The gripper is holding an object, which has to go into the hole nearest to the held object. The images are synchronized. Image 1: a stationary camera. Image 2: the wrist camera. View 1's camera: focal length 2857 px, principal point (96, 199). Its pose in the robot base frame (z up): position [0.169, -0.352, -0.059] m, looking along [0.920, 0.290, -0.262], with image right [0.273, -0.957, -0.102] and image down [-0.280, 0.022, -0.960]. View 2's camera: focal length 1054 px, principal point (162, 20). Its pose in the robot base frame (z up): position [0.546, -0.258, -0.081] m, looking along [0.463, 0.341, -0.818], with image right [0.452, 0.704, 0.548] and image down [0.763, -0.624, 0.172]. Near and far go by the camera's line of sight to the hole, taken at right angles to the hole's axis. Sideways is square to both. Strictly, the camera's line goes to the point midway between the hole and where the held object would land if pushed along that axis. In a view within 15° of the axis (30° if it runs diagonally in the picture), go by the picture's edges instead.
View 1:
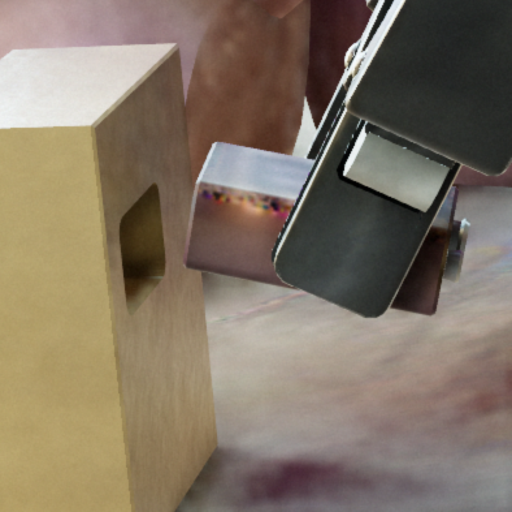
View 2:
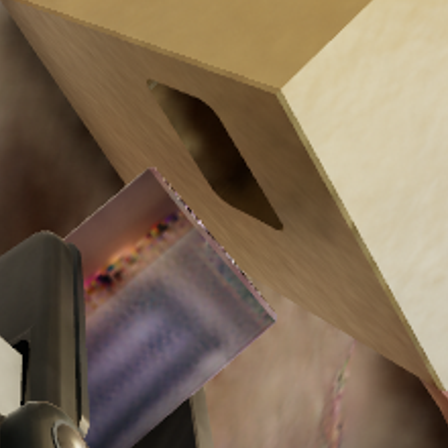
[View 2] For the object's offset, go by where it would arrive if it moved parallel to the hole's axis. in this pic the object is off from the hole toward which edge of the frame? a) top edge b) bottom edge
b
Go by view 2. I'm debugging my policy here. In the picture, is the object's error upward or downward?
Downward
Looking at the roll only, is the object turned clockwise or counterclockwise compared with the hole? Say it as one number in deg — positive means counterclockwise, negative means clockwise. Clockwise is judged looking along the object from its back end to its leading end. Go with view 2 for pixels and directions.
+3
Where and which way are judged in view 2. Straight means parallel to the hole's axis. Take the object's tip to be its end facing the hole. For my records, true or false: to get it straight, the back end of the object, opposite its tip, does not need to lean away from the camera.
True
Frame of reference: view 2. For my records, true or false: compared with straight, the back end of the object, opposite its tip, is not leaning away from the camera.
False
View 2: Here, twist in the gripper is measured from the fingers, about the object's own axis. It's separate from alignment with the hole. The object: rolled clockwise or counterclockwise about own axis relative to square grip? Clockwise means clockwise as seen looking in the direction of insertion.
clockwise
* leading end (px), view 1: (198, 203)
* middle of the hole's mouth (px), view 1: (143, 248)
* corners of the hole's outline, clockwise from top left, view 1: (157, 178), (167, 273), (128, 320), (117, 221)
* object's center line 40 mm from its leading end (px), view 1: (419, 246)
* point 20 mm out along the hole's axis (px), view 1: (252, 246)
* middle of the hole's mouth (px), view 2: (214, 155)
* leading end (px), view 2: (215, 240)
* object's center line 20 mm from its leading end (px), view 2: (109, 332)
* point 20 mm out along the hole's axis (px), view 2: (118, 248)
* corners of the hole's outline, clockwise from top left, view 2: (140, 75), (210, 103), (289, 236), (218, 199)
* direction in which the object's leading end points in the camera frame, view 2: [0.77, -0.64, 0.08]
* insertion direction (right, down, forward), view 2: [0.70, -0.62, 0.34]
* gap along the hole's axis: 9.1 mm
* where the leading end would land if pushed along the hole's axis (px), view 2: (258, 197)
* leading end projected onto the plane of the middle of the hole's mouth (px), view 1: (149, 204)
